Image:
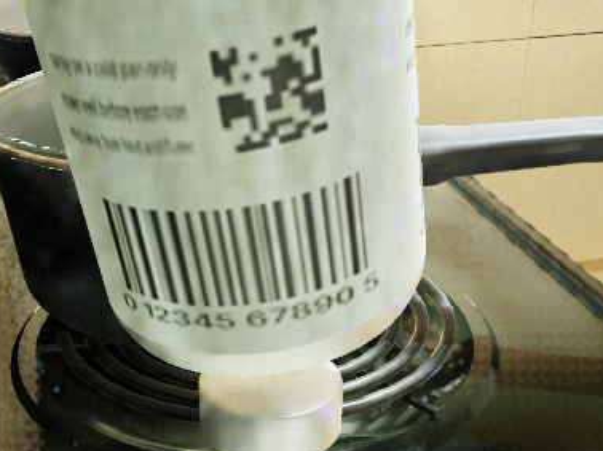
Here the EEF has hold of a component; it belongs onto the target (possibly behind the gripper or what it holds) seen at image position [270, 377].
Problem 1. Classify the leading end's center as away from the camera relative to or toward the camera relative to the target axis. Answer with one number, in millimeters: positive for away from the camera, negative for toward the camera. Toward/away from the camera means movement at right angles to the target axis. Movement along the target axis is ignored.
-0.4
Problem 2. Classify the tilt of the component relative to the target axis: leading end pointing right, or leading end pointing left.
right
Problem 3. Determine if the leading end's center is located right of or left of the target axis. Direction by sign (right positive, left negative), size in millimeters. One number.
-0.4
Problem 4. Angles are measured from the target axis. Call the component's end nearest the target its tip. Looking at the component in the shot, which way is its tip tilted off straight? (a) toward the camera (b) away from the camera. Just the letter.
b
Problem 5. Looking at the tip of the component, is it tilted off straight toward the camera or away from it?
Away
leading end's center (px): (267, 284)
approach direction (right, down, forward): [0.03, 0.87, 0.48]
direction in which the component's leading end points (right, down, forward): [0.17, 0.81, 0.56]
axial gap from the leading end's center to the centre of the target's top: 19.0 mm
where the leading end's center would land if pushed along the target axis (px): (268, 378)
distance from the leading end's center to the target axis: 0.6 mm
